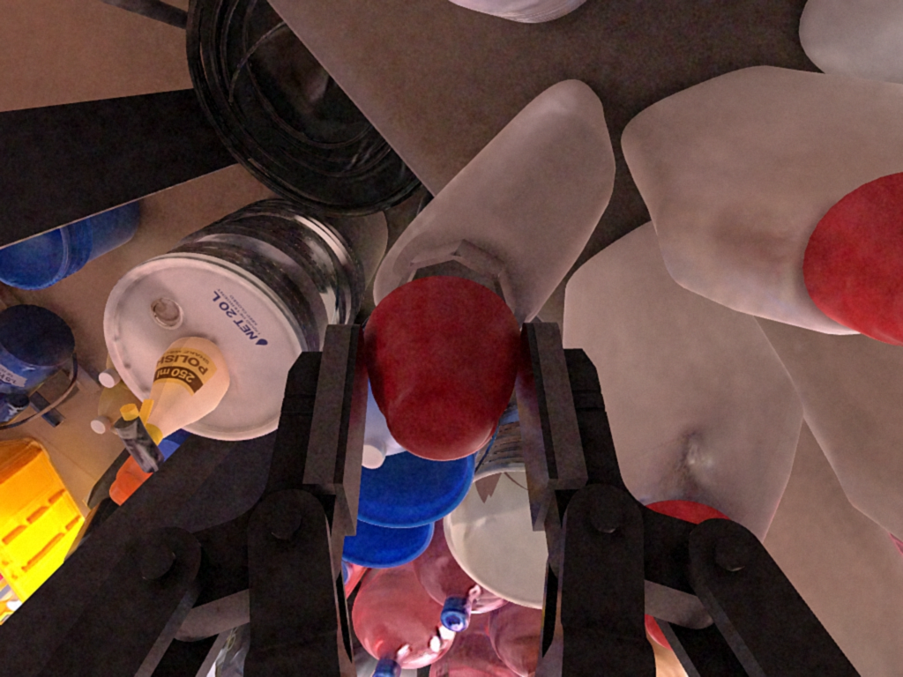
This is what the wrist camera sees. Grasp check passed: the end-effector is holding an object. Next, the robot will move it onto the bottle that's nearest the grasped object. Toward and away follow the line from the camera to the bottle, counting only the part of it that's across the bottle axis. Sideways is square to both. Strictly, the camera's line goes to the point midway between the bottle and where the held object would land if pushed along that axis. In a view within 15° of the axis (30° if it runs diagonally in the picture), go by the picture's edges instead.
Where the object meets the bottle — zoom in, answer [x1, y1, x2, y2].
[330, 260, 580, 510]
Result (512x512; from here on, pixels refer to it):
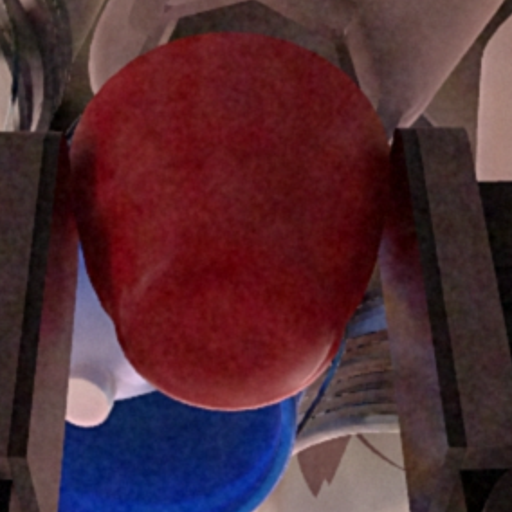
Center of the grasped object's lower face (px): (230, 177)
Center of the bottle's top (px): (243, 106)
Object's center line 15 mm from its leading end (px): (230, 252)
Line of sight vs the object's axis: 29°
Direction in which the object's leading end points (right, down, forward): [-0.01, -0.48, 0.88]
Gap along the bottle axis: 8.2 mm
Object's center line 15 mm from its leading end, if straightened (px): (199, 244)
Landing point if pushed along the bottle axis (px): (245, 145)

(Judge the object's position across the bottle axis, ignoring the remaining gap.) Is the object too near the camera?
No

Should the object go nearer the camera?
Yes

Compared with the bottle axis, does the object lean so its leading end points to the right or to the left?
Left

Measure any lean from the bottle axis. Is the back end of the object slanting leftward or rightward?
It slants rightward.
